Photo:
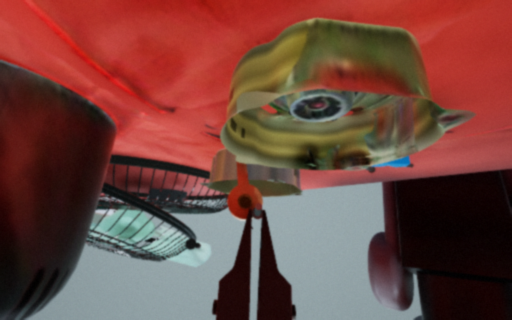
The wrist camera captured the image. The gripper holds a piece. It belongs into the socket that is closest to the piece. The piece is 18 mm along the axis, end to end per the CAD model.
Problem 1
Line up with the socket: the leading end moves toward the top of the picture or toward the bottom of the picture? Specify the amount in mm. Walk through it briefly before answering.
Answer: Leading end at [257, 213], socket at [245, 201]
Gap along the axis ≈ 0.7 mm
Pushed straight in, it lands at [257, 213]
Its miss has a component of 12.8 px toward the bottom of the picture
Scale that way ≈ 1.87 px/mm
Offset = 12.8 / 1.87 = 6.8 mm
=> Up, 6.8 mm
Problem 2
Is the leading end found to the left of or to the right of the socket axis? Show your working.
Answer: Leading end at [257, 213], socket at [245, 201]
Gap along the axis ≈ 0.7 mm
Pushed straight in, it lands at [257, 213]
Its miss has a component of 12.2 px to the right
Scale that way ≈ 1.84 px/mm
Offset = 12.2 / 1.84 = 6.6 mm
=> Right
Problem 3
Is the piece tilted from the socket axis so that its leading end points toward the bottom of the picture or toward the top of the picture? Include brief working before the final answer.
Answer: Leading end at [257, 213]
10 mm back along its center line: [258, 210]
If it were straight, that would be at [258, 212]
The difference has a component of 2.5 px toward the top of the picture
At about 2.05 px/mm, that's 2.5 / 2.05 = 1.2 mm
Its tail end leans asin(1.2 / 10) = 7° that way, so its leading end points toward the bottom of the picture
=> Down
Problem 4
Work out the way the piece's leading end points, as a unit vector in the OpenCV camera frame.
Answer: [-0.03, 0.40, 0.92]
